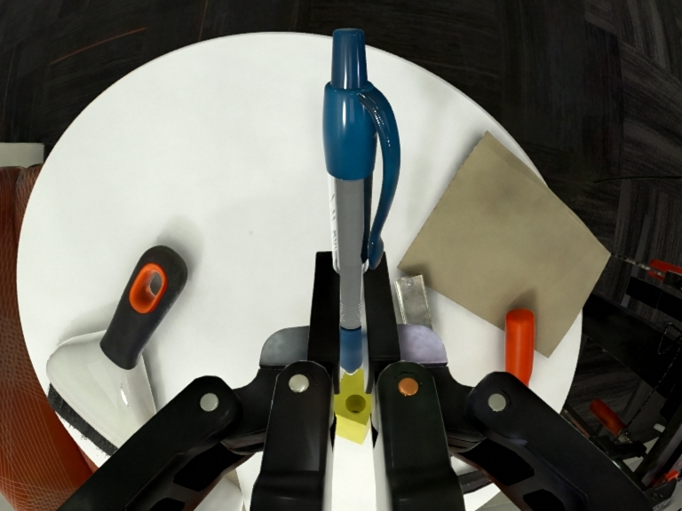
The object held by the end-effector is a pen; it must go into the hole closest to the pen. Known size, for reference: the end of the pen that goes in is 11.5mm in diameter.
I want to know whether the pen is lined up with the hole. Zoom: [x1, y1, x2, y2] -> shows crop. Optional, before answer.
[310, 320, 430, 440]
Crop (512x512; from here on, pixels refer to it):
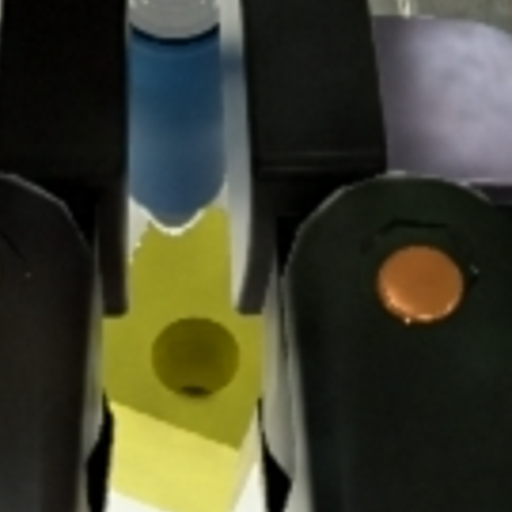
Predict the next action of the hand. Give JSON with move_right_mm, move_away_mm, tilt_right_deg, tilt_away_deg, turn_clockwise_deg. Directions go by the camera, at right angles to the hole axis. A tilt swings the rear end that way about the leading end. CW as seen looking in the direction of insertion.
{"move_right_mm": 3.5, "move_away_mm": -3.8, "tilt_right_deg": 0, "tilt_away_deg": 7, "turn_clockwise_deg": 0}
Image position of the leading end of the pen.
(173, 218)
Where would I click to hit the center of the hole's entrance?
(195, 356)
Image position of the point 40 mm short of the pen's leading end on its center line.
(176, 65)
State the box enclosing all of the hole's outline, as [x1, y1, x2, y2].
[150, 317, 240, 396]
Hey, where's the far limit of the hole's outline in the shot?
(196, 316)
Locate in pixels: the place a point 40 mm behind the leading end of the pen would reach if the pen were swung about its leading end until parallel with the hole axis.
(177, 18)
